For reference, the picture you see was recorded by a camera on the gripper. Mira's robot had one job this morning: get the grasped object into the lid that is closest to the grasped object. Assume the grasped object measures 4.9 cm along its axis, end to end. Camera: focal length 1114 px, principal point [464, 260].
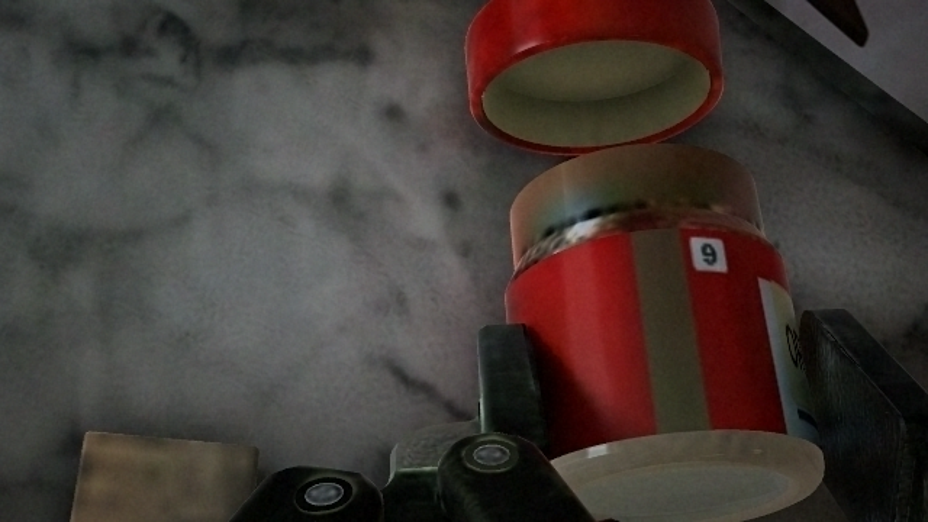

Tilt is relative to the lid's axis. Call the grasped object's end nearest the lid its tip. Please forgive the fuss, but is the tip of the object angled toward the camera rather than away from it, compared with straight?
No
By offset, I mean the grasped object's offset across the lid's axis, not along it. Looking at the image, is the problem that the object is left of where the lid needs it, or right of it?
It's right of it.
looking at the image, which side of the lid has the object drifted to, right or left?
right
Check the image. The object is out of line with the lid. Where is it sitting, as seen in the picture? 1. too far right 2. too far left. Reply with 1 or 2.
1
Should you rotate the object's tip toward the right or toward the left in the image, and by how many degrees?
Toward the right, 2°
